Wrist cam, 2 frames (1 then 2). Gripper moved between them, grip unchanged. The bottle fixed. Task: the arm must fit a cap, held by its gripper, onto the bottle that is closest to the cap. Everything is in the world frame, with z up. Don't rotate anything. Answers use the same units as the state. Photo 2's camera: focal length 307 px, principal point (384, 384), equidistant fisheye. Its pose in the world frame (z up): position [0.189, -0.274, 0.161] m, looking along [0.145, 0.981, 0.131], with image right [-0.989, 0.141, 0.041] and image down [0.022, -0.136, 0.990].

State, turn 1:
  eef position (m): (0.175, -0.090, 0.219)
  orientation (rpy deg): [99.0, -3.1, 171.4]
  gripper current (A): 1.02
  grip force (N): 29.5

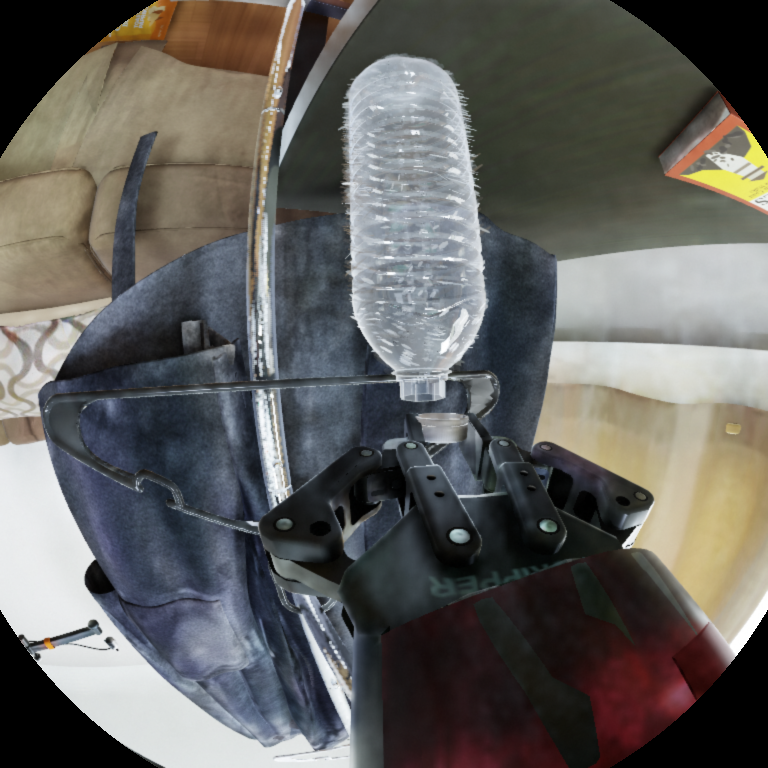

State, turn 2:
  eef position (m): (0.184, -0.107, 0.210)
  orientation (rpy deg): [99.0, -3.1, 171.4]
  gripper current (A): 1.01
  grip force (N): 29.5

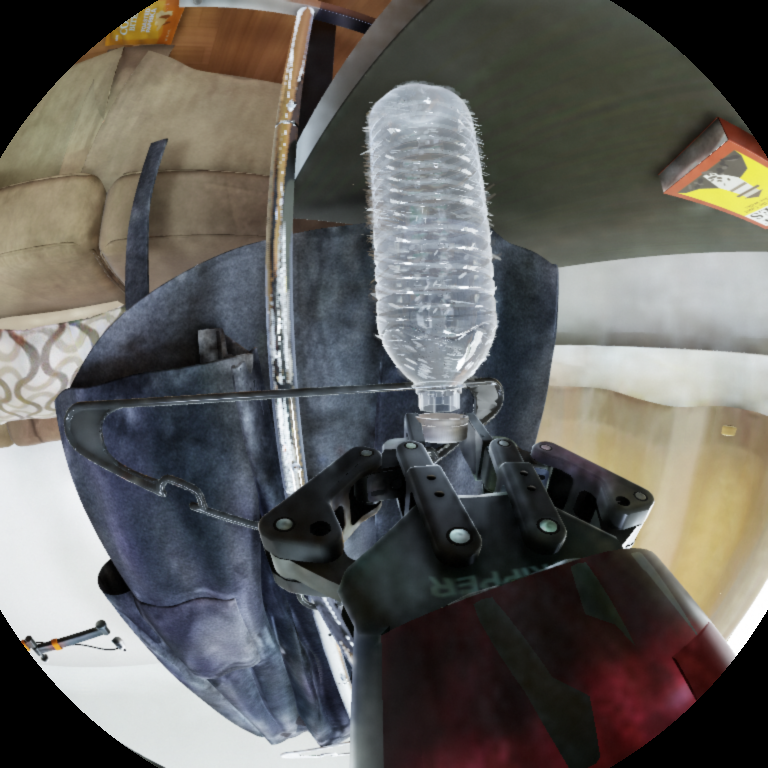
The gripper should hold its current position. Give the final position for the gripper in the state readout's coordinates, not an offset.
(0.184, -0.107, 0.210)
